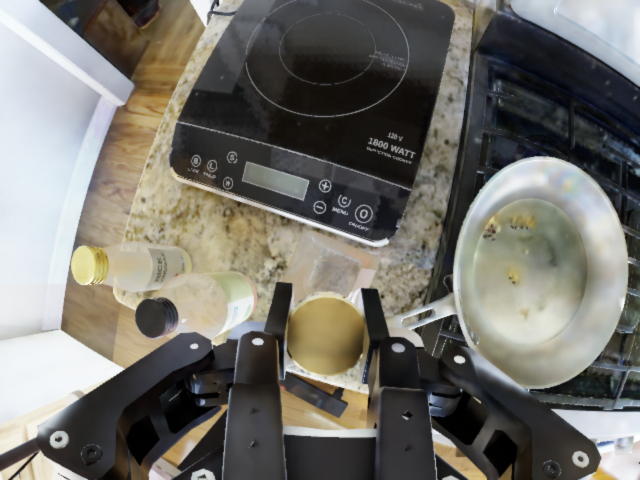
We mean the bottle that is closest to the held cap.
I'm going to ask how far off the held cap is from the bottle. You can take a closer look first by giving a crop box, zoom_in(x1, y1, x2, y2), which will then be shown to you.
zoom_in(210, 200, 420, 410)
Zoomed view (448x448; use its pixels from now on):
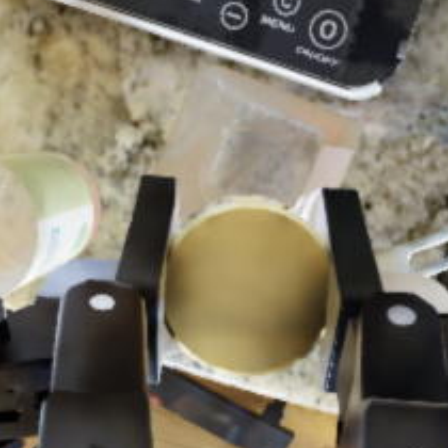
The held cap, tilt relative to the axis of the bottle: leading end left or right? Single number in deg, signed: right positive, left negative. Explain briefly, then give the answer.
Leading end at (245, 274)
10 mm back along its center line: (247, 284)
If it were straight, that would be at (242, 285)
The difference has a component of 4.5 px right
At about 5.64 px/mm, that's 4.5 / 5.64 = 0.8 mm
Its back end leans asin(0.8 / 10) = 5° that way, so its leading end points left
=> -5
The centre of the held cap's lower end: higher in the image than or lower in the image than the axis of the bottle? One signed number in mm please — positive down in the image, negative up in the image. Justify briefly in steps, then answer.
Leading end at (245, 274), bottle at (234, 190)
Gap along the axis ≈ 2.4 mm
Pushed straight on, it lands at (246, 271)
Its miss has a component of 81.4 px down in the image
Scale that way ≈ 5.08 px/mm
Offset = 81.4 / 5.08 = 16.0 mm
=> 16.0
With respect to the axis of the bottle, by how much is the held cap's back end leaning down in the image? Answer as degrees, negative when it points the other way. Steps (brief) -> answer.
Leading end at (245, 274)
10 mm back along its center line: (247, 284)
If it were straight, that would be at (242, 285)
The difference has a component of 0.4 px up in the image
At about 5.45 px/mm, that's 0.4 / 5.45 = 0.1 mm
Its back end leans asin(0.1 / 10) = 1° that way, so its leading end points down in the image
=> -1
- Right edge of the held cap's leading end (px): (326, 273)
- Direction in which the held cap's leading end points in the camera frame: [-0.01, 0.08, 1.00]
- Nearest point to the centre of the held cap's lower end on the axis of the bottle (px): (233, 191)
